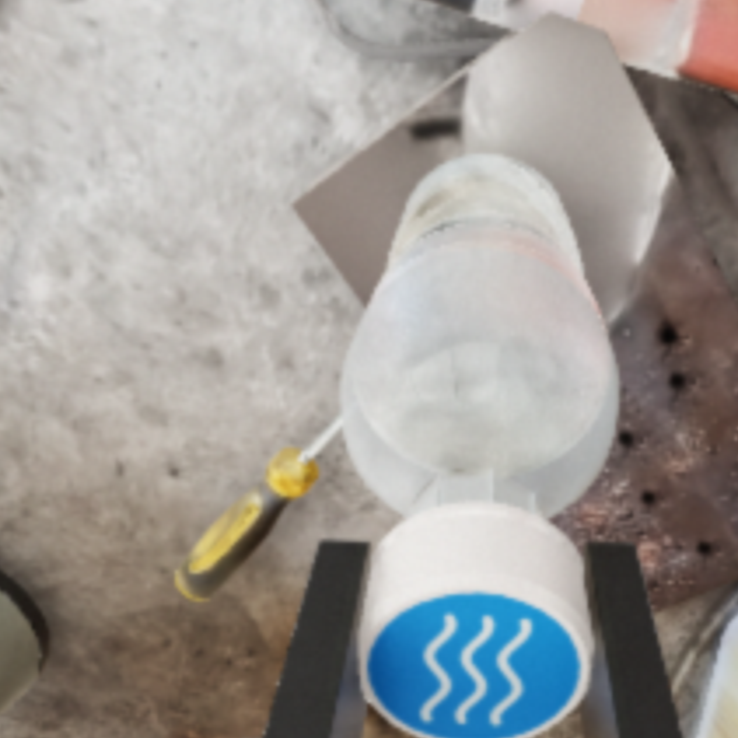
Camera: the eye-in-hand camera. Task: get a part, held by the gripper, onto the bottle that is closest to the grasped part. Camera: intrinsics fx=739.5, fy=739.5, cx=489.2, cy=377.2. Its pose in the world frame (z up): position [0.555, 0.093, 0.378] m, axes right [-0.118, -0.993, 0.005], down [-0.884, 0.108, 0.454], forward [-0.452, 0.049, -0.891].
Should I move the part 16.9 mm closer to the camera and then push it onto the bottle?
Not yet. That move goes the wrong way. Shift the part 16.9 mm farther from the camera. Then guide it straight on.
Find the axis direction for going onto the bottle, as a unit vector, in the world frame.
[0.00, 0.00, -1.00]
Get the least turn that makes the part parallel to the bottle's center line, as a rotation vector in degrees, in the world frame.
[0, 0, 0]
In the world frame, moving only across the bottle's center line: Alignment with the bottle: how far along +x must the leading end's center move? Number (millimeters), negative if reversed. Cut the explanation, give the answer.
-16.7
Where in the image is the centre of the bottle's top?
[475, 555]
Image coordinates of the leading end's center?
[476, 592]
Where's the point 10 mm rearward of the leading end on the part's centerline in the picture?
[475, 647]
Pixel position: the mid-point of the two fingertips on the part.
[475, 595]
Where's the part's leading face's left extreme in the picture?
[363, 590]
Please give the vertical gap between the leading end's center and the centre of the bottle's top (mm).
27.6 mm
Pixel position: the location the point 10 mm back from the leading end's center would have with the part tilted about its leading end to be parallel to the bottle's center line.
[475, 647]
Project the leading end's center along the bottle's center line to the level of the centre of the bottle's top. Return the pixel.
[478, 479]
